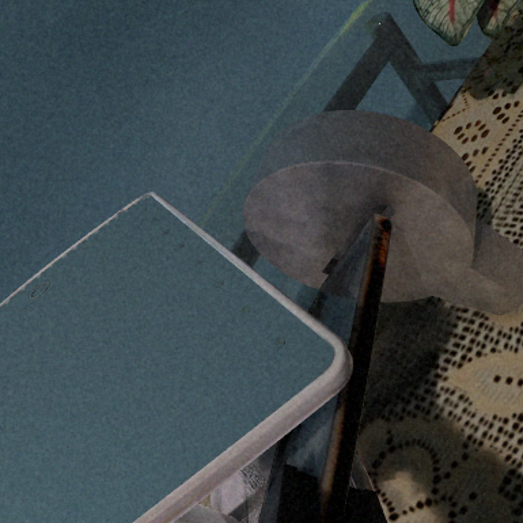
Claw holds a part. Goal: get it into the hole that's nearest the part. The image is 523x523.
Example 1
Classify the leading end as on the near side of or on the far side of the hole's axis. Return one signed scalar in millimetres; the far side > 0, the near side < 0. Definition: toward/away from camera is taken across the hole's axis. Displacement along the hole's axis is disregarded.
0
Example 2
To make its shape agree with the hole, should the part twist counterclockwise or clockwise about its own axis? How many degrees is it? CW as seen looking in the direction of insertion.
counterclockwise, 1°
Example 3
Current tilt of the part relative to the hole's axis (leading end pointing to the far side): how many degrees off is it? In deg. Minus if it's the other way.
11
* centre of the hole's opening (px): x=355, y=244
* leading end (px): x=351, y=256
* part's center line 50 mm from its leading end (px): x=335, y=331
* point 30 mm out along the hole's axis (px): x=344, y=291
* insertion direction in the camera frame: [0.21, -0.89, 0.40]
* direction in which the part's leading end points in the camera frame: [0.18, -0.81, 0.56]
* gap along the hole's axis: 8 mm
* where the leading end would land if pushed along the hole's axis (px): x=354, y=244
